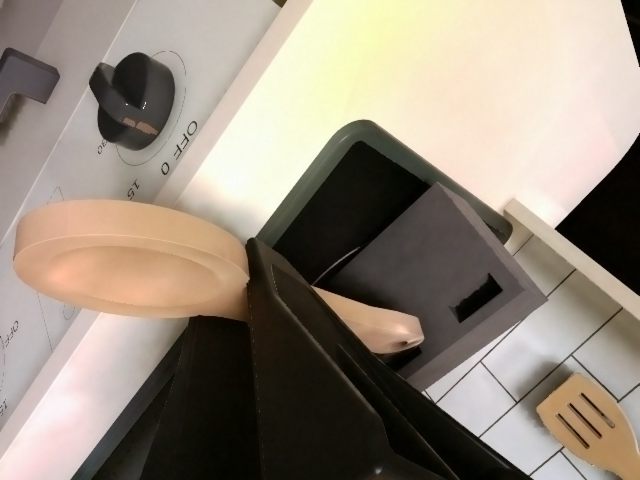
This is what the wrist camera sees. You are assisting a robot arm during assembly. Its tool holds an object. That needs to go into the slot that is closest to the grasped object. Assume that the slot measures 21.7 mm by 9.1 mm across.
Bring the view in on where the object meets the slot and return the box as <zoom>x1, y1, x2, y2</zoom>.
<zoom>320, 280, 510, 470</zoom>
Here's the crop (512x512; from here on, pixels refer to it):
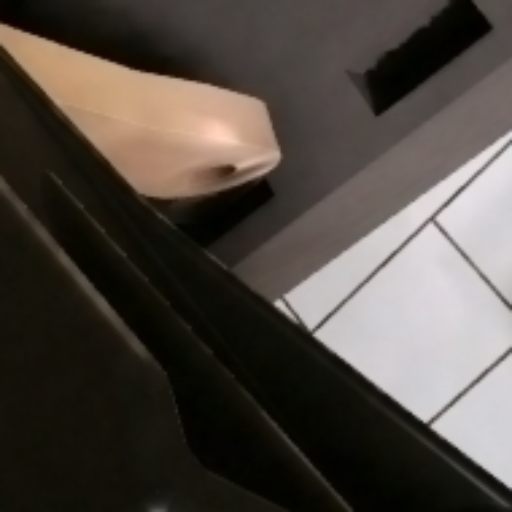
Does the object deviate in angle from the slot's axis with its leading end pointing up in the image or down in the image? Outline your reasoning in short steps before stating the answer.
Leading end at (237, 157)
30 mm back along its center line: (133, 128)
If it were straight, that would be at (128, 146)
The difference has a component of 18.3 px up in the image
At about 7.56 px/mm, that's 18.3 / 7.56 = 2.4 mm
Its back end leans asin(2.4 / 30) = 5° that way, so its leading end points down in the image
Answer: Down
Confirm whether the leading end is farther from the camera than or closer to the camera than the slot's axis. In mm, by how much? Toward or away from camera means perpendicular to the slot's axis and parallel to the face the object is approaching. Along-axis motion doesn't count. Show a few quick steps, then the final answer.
Leading end at (237, 157), slot at (209, 209)
Gap along the axis ≈ 8.2 mm
Pushed straight in, it lands at (262, 160)
Its miss has a component of 50.9 px closer to the camera
Scale that way ≈ 5.69 px/mm
Offset = 50.9 / 5.69 = 8.9 mm
Answer: 8.9 mm closer
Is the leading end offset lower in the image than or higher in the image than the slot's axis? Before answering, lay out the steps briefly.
Leading end at (237, 157), slot at (209, 209)
Gap along the axis ≈ 8.2 mm
Pushed straight in, it lands at (262, 160)
Its miss has a component of 52.7 px up in the image
Scale that way ≈ 6.5 px/mm
Offset = 52.7 / 6.5 = 8.1 mm
Answer: Higher
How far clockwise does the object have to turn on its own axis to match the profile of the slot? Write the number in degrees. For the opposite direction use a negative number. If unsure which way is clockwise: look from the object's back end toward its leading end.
-15
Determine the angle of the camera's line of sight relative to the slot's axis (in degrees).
30
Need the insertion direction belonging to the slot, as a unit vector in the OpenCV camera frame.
[0.62, 0.20, 0.76]
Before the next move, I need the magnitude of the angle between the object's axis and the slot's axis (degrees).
5
